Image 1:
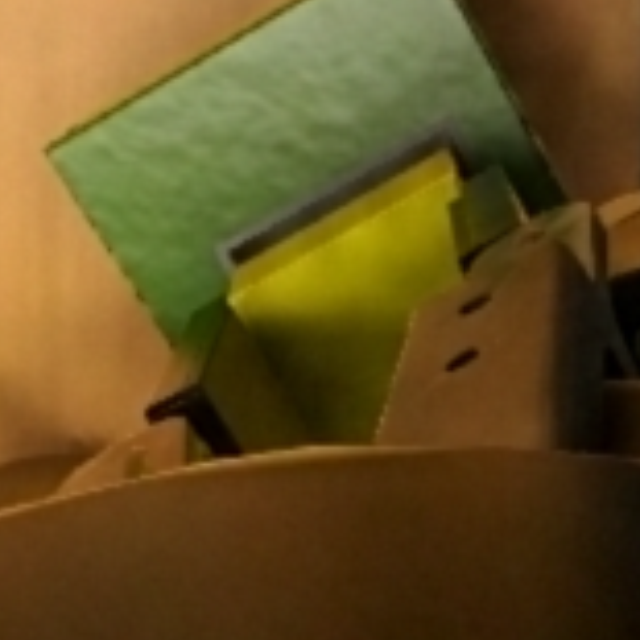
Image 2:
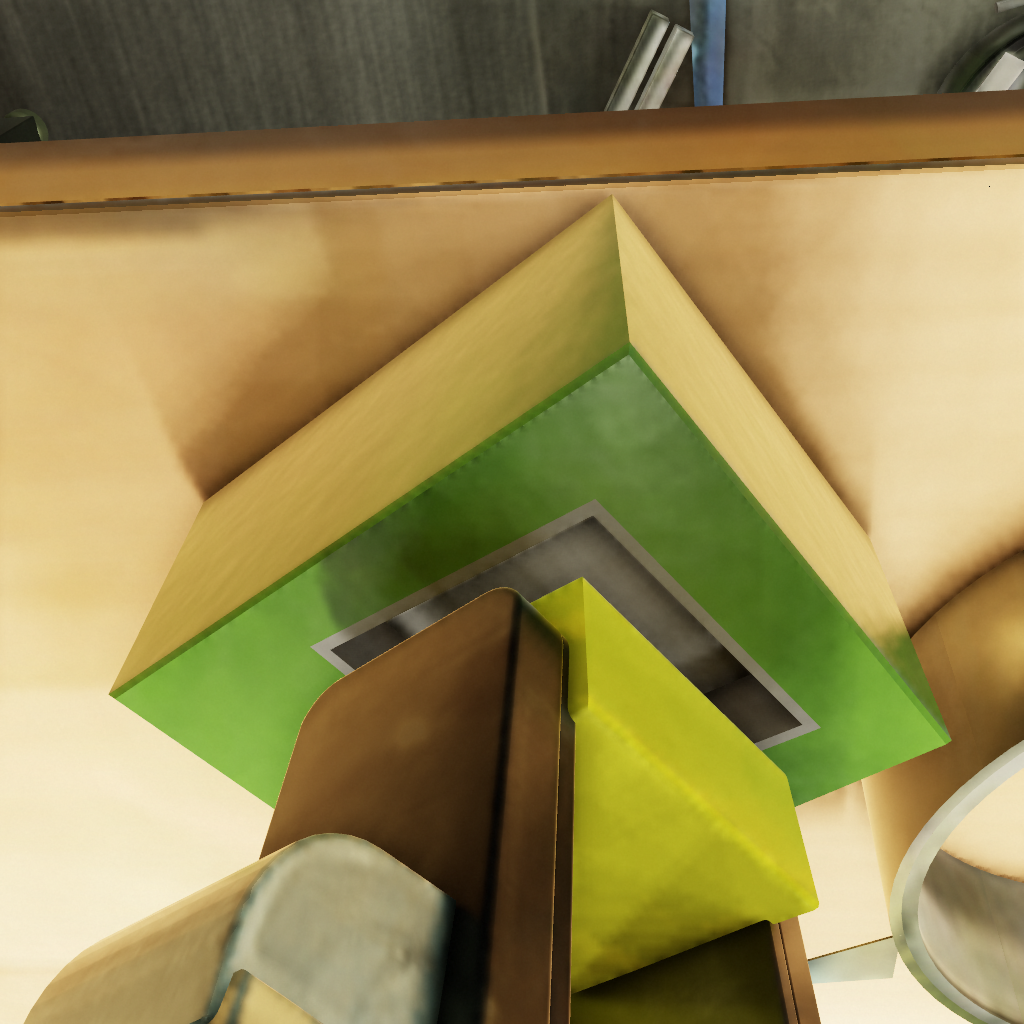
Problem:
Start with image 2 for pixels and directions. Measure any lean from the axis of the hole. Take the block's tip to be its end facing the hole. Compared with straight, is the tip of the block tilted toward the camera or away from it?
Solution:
The tip is tilted 2° away from the camera.
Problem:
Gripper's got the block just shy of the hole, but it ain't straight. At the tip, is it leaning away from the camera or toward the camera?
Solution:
Away
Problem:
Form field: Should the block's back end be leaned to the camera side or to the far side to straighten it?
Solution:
The back end should be leaned 2° to the far side.
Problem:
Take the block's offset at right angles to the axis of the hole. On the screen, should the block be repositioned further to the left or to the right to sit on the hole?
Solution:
It should be repositioned further to the right.
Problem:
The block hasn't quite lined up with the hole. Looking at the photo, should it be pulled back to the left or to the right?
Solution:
It should be pulled back to the right.
